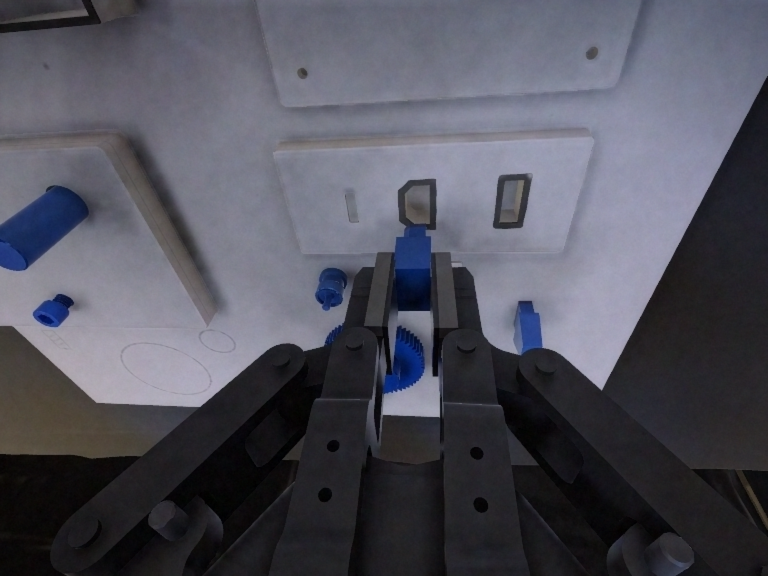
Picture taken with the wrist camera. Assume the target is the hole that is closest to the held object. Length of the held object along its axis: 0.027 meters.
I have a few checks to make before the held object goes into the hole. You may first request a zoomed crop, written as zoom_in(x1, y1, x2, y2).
zoom_in(340, 170, 490, 320)
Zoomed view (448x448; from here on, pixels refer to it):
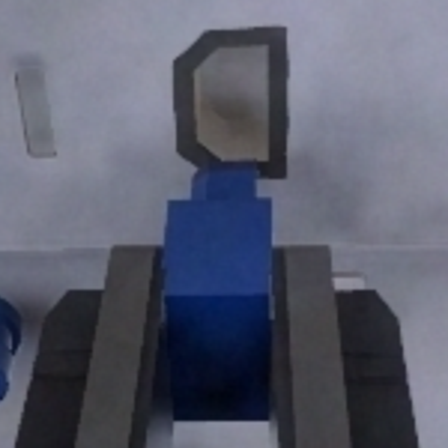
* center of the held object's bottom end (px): [226, 212]
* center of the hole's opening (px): [232, 107]
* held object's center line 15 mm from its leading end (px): [222, 291]
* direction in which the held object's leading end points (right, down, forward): [0.08, -0.72, 0.69]
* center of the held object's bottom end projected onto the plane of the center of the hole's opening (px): [230, 142]
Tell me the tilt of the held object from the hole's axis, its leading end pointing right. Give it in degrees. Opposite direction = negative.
-1
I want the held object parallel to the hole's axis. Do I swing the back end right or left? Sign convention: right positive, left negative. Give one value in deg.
-1
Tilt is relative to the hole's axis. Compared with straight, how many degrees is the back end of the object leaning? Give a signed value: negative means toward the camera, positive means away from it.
+3°
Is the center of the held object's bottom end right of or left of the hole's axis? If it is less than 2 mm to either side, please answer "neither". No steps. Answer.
neither
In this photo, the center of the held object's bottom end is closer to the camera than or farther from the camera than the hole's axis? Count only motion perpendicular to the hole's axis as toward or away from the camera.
farther
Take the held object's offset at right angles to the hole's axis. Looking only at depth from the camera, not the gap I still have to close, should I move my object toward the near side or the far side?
Toward the near side.
